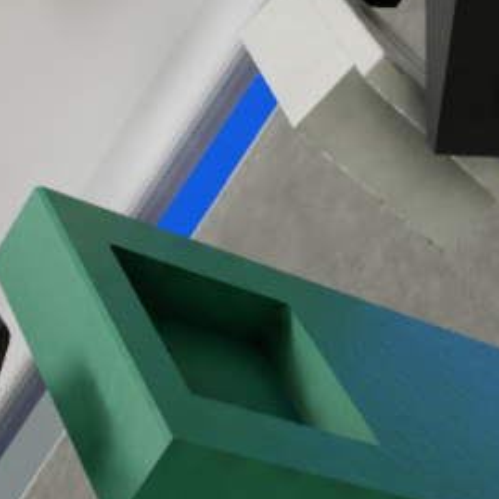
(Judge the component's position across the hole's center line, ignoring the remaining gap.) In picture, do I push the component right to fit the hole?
Yes
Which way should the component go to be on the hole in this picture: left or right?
right
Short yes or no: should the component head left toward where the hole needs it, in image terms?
No
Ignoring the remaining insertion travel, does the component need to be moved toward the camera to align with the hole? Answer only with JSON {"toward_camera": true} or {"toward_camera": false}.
{"toward_camera": false}
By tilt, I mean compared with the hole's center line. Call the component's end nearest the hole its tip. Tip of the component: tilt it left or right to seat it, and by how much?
Right by 10°
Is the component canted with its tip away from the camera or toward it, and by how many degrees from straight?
Tip toward the camera, 7°
